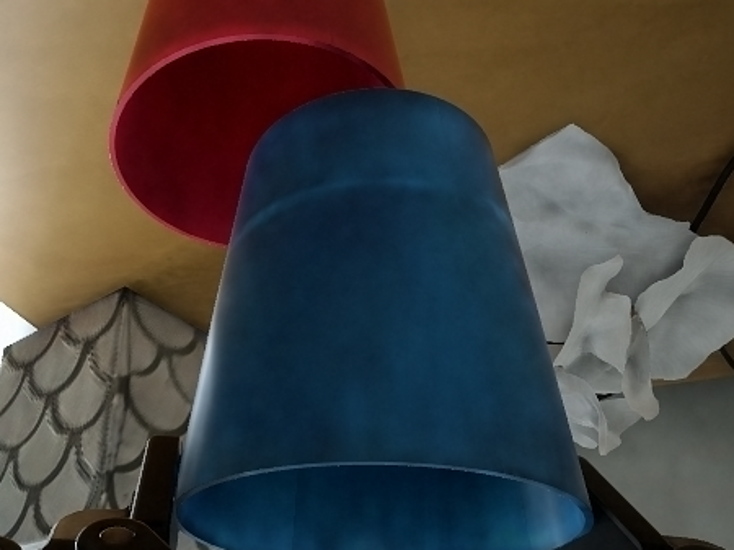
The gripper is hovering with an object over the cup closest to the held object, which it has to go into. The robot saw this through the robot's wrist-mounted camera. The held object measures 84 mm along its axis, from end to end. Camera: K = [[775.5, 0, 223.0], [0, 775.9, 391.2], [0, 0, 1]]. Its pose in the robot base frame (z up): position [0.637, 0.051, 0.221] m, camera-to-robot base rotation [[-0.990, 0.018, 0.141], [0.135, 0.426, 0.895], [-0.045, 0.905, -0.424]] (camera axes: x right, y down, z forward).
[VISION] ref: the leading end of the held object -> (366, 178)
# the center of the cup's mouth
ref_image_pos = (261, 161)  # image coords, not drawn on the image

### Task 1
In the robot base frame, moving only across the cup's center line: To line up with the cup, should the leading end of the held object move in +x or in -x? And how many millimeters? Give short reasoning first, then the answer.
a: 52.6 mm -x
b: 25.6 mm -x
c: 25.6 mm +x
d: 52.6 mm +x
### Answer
Move right ≈ -25.4 mm, along [-1.00, 0.03, 0.00]
Move away from the camera ≈ 7.1 mm, along [0.03, 1.00, 0.00]
x: -25.4 × -1.0 + 7.1 × 0.03 = 25.6 mm
Final answer: c
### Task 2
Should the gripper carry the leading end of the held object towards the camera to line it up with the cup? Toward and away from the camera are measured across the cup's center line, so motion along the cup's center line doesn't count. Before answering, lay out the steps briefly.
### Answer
Leading end at (366, 178), cup at (261, 161)
Gap along the axis ≈ 12.9 mm
Pushed straight in, it lands at (364, 136)
Its miss has a component of 20.4 px towards the camera
Scale that way ≈ 2.86 px/mm
Offset = 20.4 / 2.86 = 7.1 mm
Final answer: No
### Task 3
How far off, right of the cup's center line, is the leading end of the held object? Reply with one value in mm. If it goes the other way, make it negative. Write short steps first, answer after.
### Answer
Leading end at (366, 178), cup at (261, 161)
Gap along the axis ≈ 12.9 mm
Pushed straight in, it lands at (364, 136)
Its miss has a component of 103.4 px right
Scale that way ≈ 4.08 px/mm
Offset = 103.4 / 4.08 = 25.3 mm
Final answer: 25.3
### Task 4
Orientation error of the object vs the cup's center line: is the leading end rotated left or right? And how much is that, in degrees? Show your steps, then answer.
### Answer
Leading end at (366, 178)
50 mm back along its center line: (369, 370)
If it were straight, that would be at (374, 369)
The difference has a component of 5.0 px left
At about 4.9 px/mm, that's 5.0 / 4.9 = 1.0 mm
Its back end leans asin(1.0 / 50) = 1° that way, so its leading end points right
Final answer: 1 degree right
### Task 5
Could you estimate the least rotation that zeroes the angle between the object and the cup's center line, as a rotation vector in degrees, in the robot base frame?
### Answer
[1, -1, 0]
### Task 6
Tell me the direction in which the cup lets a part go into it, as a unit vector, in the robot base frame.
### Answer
[0.00, 0.00, -1.00]
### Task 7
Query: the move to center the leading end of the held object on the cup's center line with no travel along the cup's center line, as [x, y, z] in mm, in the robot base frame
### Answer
[25.6, 6.4, 0.0]
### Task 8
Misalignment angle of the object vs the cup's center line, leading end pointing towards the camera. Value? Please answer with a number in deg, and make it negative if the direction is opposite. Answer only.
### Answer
1
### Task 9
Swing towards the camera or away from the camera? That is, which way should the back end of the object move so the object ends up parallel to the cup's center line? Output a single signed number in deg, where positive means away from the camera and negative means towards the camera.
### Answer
-1
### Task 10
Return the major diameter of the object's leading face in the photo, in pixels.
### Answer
250
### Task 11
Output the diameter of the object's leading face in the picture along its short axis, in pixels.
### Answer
162
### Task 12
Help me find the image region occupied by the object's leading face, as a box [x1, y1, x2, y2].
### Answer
[245, 85, 494, 249]
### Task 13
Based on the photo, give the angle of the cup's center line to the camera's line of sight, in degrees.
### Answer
48
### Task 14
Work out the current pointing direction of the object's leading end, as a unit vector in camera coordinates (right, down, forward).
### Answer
[0.06, -0.91, 0.41]
